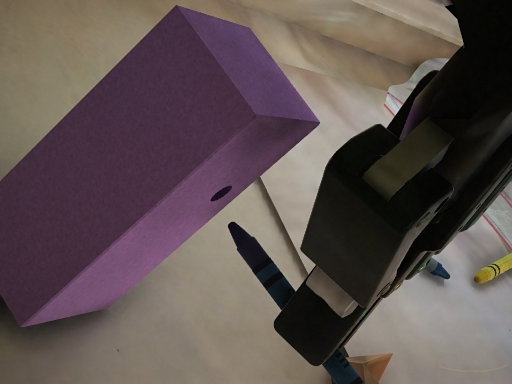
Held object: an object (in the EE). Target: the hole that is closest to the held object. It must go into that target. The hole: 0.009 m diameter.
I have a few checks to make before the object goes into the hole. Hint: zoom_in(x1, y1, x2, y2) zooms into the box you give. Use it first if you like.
zoom_in(130, 160, 280, 310)
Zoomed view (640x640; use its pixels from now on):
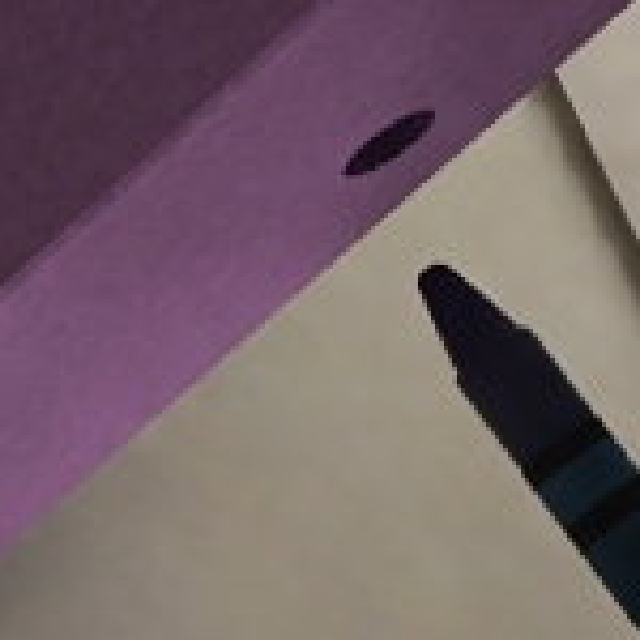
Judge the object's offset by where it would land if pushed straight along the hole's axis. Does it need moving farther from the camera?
No.
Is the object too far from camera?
Yes
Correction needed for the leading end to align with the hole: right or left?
right
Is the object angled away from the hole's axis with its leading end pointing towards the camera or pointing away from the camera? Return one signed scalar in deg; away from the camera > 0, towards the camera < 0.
-5
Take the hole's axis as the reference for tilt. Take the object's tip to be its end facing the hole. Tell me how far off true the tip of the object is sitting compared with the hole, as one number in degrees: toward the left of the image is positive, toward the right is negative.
2°
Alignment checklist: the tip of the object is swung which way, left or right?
left
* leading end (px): (426, 267)
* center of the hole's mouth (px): (389, 143)
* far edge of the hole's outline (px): (397, 155)
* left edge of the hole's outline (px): (343, 175)
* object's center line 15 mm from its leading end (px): (534, 411)
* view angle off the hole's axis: 75 degrees
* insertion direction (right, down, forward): [-0.56, -0.79, 0.25]
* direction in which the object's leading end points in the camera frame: [-0.60, -0.78, 0.17]
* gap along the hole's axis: 8.3 mm
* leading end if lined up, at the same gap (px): (445, 224)
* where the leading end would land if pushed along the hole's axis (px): (371, 188)
